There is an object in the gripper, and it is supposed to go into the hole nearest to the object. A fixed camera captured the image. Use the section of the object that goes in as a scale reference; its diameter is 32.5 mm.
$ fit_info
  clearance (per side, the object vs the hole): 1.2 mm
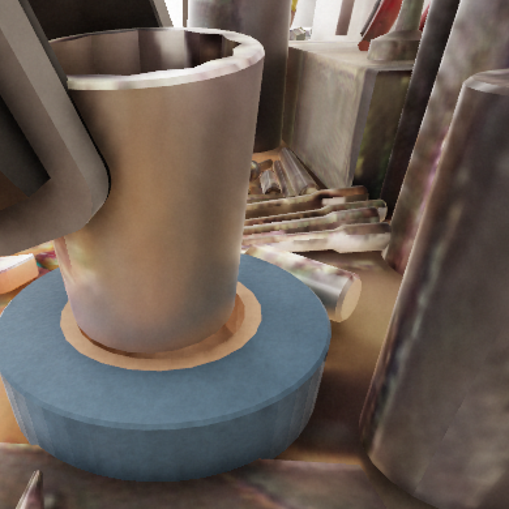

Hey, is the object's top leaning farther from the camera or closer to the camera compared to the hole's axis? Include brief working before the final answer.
If it were straight, the object would be seen about 61° from end-on
It's seen about 54° from end-on
Its top leans 61 - 54 = 7° closer to the camera, so its bottom points farther from the camera
So: Closer
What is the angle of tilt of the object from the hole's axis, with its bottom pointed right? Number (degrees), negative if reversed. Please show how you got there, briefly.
Bottom at [153, 297]
30 mm back along its center line: [140, 133]
If it were straight, that would be at [143, 127]
The difference has a component of 3.0 px left
At about 6.55 px/mm, that's 3.0 / 6.55 = 0.5 mm
Its top leans asin(0.5 / 30) = 1° that way, so its bottom points right
So: +1
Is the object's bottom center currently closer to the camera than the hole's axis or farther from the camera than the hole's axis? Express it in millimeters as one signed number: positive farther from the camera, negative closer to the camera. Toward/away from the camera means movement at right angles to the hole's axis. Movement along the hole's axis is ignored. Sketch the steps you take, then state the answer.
Bottom at [153, 297], hole at [160, 308]
Gap along the axis ≈ 4.0 mm
Pushed straight in, it lands at [154, 314]
Its miss has a component of 5.7 px closer to the camera
Scale that way ≈ 2.5 px/mm
Offset = 5.7 / 2.5 = 2.3 mm
So: -2.3
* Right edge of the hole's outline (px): [244, 304]
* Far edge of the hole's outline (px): [158, 271]
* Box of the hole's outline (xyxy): [76, 271, 245, 359]
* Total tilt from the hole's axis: 7°
